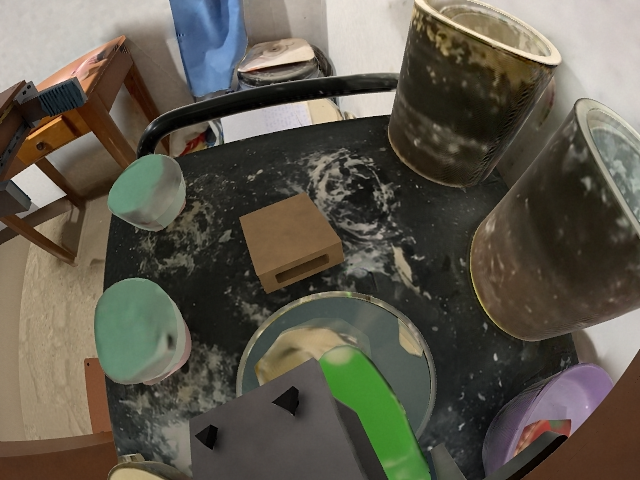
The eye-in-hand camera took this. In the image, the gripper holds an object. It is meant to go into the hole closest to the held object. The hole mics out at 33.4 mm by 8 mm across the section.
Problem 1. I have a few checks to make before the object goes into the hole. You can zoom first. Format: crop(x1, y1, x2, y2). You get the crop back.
crop(150, 110, 520, 480)
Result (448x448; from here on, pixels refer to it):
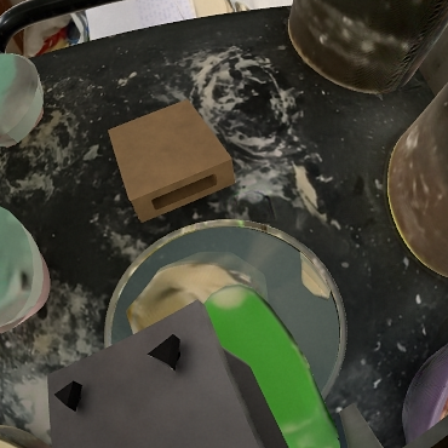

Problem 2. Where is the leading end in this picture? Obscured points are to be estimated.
(221, 288)

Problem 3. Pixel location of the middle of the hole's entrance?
(185, 192)

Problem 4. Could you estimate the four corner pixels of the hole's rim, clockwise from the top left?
(150, 200), (215, 173), (218, 184), (155, 210)

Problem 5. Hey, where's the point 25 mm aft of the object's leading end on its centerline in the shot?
(252, 344)

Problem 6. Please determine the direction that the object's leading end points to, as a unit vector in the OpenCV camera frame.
[-0.42, -0.67, 0.61]

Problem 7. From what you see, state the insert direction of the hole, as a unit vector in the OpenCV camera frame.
[-0.38, -0.58, 0.73]

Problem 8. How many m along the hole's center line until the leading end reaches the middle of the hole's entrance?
0.0536 m

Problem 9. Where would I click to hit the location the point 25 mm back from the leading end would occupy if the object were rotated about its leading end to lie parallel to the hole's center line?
(250, 343)

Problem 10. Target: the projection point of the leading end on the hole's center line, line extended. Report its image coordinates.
(232, 282)

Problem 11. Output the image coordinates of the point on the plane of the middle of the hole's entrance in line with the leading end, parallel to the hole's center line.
(176, 196)

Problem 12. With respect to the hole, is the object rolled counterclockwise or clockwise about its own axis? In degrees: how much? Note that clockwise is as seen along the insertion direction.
3 deg clockwise

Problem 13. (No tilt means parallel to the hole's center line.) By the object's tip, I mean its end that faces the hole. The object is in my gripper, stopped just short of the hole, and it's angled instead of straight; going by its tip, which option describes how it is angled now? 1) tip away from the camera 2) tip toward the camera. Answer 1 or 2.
2
